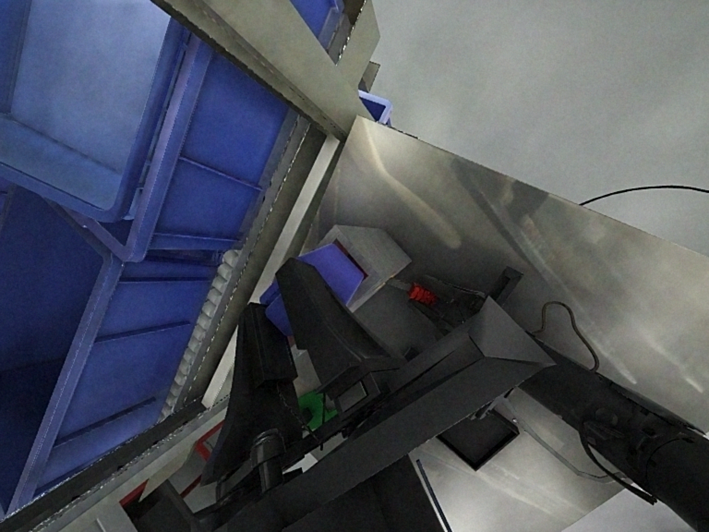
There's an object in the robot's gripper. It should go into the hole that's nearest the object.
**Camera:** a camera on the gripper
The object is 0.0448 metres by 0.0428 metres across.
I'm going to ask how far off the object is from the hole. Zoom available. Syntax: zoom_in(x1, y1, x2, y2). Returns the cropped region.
zoom_in(190, 140, 420, 370)
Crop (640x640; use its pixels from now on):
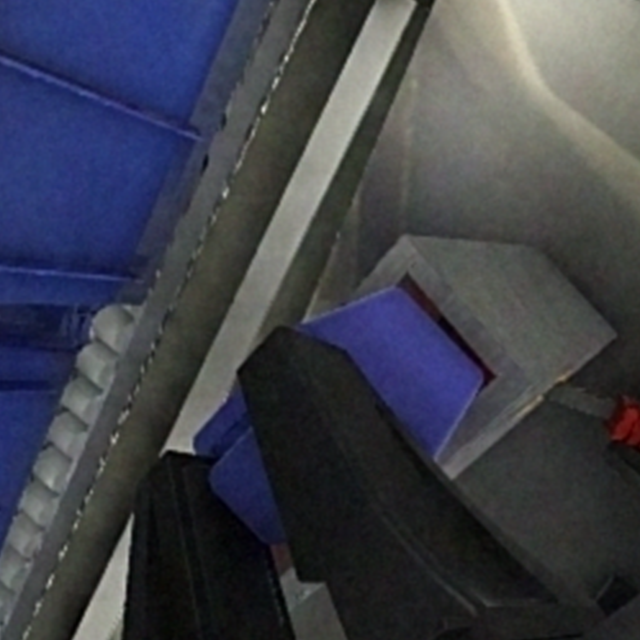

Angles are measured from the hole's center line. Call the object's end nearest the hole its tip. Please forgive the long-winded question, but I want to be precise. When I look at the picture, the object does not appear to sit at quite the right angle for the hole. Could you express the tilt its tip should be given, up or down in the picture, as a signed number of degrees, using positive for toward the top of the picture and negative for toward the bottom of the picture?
-9°

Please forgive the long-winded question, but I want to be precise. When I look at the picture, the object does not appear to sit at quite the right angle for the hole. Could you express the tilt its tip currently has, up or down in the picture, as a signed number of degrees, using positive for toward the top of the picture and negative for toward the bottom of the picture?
+9°

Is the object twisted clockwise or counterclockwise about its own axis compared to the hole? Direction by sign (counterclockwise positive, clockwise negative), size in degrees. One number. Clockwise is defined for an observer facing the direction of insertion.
0

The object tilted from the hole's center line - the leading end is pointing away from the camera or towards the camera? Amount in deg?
away, 9°

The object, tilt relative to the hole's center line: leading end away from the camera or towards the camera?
away

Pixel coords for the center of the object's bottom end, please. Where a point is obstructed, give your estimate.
[395, 375]

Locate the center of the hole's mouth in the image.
[404, 370]

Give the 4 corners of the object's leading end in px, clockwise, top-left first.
[395, 281], [489, 378], [395, 463], [307, 373]

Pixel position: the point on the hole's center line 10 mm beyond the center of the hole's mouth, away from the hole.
[390, 375]

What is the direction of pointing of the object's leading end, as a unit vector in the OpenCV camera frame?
[0.20, -0.21, 0.96]

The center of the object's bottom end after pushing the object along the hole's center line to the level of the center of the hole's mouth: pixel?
[404, 372]

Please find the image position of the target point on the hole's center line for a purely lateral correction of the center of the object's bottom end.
[395, 373]
